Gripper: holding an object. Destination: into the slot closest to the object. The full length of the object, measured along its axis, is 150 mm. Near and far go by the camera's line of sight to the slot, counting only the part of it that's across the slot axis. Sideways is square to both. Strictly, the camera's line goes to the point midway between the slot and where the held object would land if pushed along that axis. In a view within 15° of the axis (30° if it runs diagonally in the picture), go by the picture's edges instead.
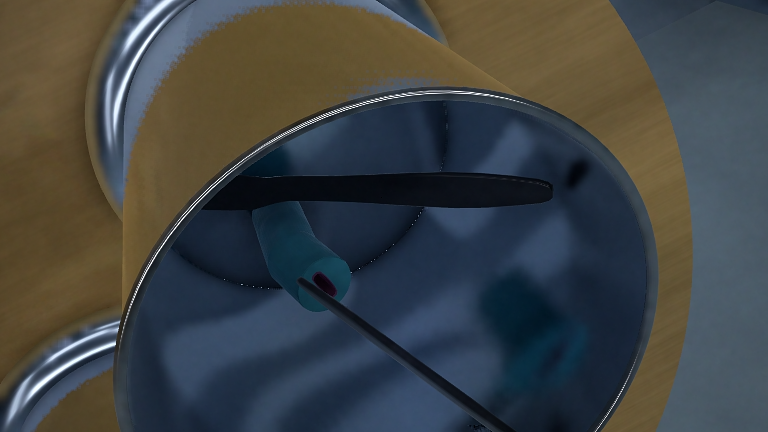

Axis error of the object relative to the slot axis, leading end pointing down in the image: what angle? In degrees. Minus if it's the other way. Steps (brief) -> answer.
Leading end at (301, 282)
50 mm back along its center line: (400, 354)
If it were straight, that would be at (393, 366)
The difference has a component of 13.4 px up in the image
At about 3.88 px/mm, that's 13.4 / 3.88 = 3.5 mm
Its back end leans asin(3.5 / 50) = 4° that way, so its leading end points down in the image
Answer: 4

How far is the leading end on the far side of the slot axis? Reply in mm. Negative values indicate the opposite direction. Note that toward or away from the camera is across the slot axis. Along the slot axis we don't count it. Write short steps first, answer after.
Leading end at (301, 282), slot at (325, 285)
Gap along the axis ≈ 10.3 mm
Pushed straight in, it lands at (286, 268)
Its miss has a component of 40.0 px towards the camera
Scale that way ≈ 2.33 px/mm
Offset = 40.0 / 2.33 = 17.2 mm
Answer: -17.2

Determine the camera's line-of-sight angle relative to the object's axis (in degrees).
39°

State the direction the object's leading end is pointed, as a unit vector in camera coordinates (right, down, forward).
[-0.59, -0.31, 0.74]
